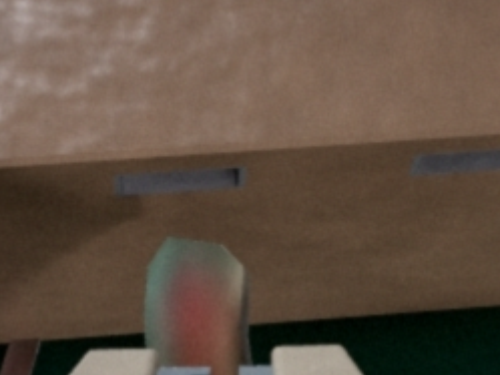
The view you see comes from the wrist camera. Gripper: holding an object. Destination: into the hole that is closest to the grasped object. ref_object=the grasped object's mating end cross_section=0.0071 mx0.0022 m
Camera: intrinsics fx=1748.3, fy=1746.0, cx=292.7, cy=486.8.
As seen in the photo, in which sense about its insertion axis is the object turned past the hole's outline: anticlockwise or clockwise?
anticlockwise
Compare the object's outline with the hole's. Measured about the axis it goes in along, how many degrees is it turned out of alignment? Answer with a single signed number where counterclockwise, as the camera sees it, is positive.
+17 degrees
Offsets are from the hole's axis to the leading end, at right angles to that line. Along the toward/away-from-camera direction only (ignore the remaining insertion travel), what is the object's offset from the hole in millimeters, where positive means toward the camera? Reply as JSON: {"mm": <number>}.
{"mm": 3}
